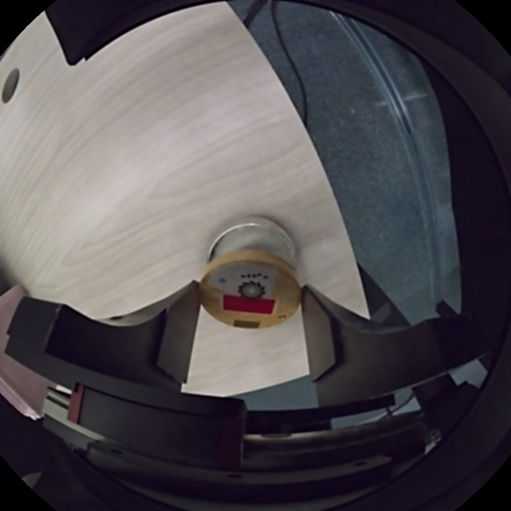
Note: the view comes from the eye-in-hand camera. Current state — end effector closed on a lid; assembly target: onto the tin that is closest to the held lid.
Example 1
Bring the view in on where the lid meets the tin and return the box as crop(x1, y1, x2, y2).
crop(150, 180, 330, 360)
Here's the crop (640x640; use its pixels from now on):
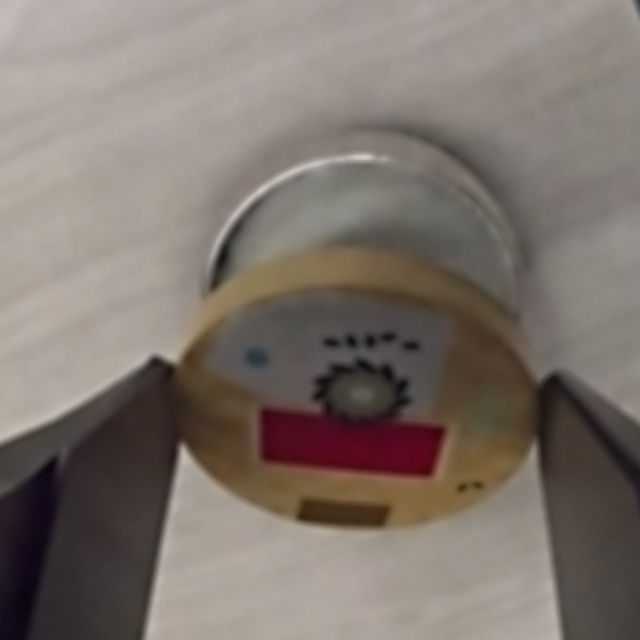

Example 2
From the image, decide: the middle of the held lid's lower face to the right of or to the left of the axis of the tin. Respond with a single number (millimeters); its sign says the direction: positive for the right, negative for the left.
0

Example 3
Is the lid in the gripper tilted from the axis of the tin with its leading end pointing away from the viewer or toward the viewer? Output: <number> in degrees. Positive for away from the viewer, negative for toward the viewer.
-14.4

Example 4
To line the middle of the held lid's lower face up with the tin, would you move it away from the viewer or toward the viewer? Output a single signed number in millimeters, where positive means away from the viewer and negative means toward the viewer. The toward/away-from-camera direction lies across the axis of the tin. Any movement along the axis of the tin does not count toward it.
-10

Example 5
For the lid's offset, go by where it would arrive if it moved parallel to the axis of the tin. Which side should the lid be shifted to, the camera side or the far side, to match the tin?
The camera side, 10 mm.

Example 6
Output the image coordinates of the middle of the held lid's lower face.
[355, 393]

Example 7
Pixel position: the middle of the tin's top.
[360, 310]

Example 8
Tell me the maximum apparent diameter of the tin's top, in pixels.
322 px

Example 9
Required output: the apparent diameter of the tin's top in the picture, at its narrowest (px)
286 px

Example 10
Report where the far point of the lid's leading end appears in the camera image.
[352, 498]

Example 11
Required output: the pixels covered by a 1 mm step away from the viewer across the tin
4.4

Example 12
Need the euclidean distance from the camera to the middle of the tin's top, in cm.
16.3 cm

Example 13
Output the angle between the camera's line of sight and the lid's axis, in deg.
46.7°

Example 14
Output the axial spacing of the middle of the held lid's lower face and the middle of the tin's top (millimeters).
16 mm

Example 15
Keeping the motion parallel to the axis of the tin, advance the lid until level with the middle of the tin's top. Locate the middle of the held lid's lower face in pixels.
[357, 352]
